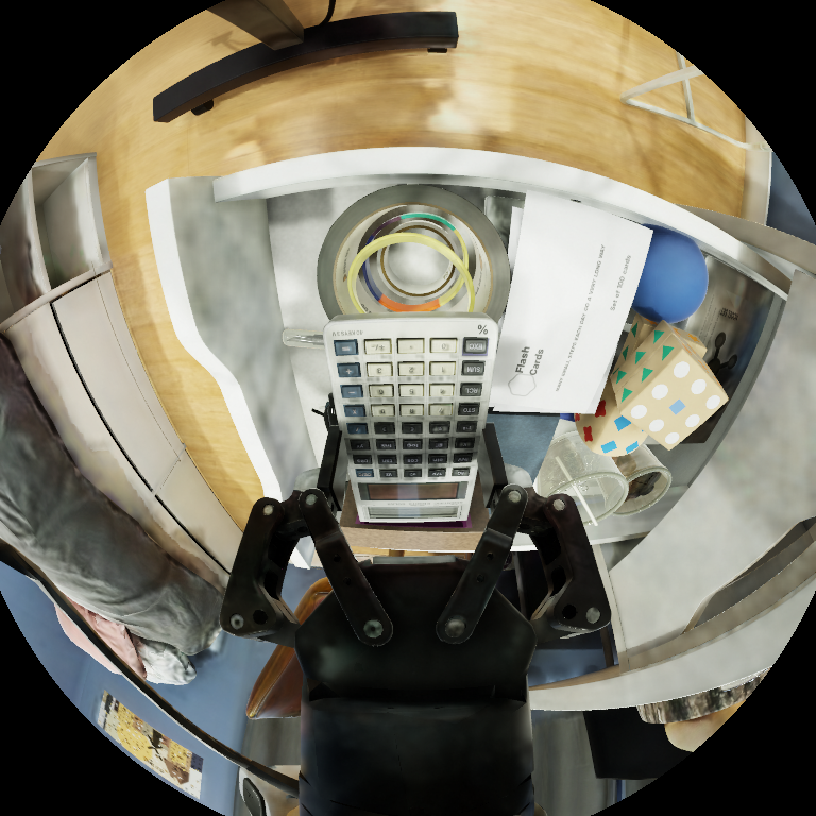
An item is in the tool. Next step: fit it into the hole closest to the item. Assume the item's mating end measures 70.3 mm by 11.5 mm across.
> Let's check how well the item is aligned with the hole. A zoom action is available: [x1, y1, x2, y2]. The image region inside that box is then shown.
[220, 300, 550, 630]
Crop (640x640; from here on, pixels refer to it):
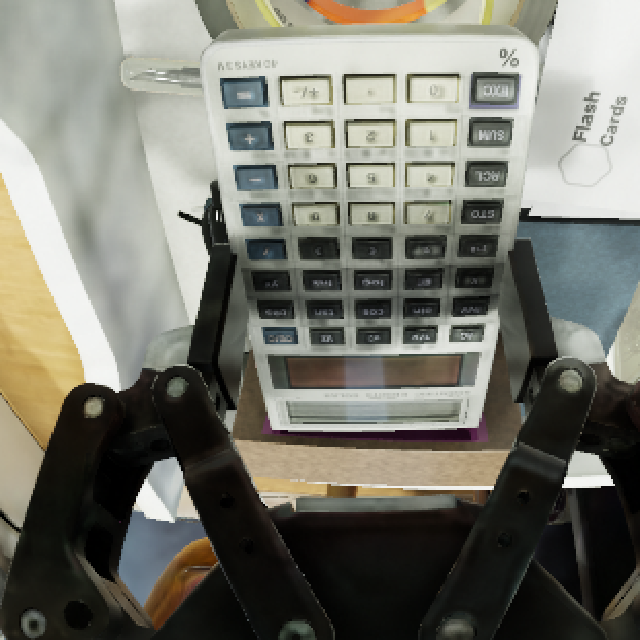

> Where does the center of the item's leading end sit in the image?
(374, 418)

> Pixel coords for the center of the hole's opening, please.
(375, 424)

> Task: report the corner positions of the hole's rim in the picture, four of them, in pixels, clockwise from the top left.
(277, 404), (476, 411), (478, 440), (272, 433)

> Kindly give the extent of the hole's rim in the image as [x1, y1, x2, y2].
[272, 404, 478, 440]

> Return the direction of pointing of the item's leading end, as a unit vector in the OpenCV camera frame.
[0.02, 0.81, 0.58]

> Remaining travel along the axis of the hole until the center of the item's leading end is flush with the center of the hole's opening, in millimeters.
4 mm

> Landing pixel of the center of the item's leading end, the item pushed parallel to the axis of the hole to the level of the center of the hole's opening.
(374, 423)

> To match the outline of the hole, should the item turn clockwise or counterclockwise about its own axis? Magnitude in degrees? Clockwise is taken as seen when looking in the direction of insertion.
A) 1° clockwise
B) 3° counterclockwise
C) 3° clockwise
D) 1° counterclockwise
C

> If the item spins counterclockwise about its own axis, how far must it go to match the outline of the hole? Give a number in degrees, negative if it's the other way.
-3

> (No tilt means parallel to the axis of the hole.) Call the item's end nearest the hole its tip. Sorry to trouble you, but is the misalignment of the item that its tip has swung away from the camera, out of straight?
No

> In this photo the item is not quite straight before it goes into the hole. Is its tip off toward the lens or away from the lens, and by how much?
Toward the lens, 2°

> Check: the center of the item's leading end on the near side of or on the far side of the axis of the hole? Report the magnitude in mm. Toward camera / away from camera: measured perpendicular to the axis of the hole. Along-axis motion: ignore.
0 mm
